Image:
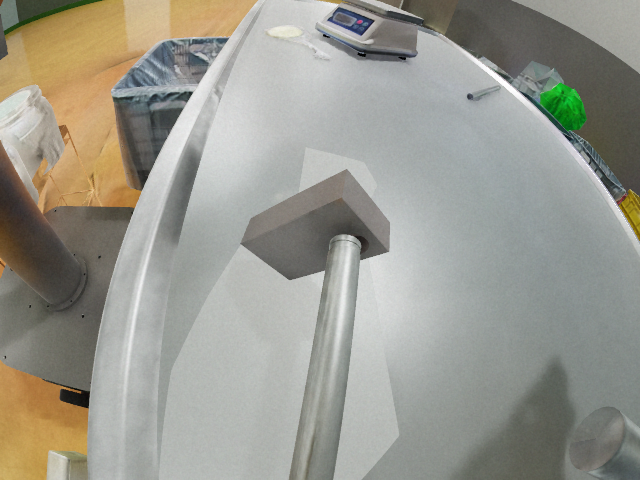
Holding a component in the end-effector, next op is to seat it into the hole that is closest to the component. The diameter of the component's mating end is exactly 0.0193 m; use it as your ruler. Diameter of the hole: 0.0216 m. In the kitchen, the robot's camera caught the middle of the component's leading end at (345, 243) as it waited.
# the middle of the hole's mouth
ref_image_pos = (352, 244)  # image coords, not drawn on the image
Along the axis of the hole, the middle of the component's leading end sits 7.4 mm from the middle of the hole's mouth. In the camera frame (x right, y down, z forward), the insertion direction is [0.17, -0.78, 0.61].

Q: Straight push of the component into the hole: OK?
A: Not yet. Shift the component 4.5 mm right and 9.7 mm farther from the camera. Then guide it straight in.
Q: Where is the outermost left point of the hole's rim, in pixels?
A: (336, 242)
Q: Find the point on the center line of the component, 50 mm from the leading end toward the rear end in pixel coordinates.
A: (335, 319)
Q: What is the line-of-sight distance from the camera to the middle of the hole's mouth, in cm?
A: 18.8 cm
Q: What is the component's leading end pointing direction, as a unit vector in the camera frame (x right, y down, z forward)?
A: [0.15, -0.78, 0.61]
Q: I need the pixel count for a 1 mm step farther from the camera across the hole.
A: 0.9
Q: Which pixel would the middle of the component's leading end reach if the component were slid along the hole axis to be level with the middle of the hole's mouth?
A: (346, 234)
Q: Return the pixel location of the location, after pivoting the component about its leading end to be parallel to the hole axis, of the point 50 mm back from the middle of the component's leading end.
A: (334, 319)
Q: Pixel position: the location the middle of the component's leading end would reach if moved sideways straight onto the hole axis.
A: (351, 253)
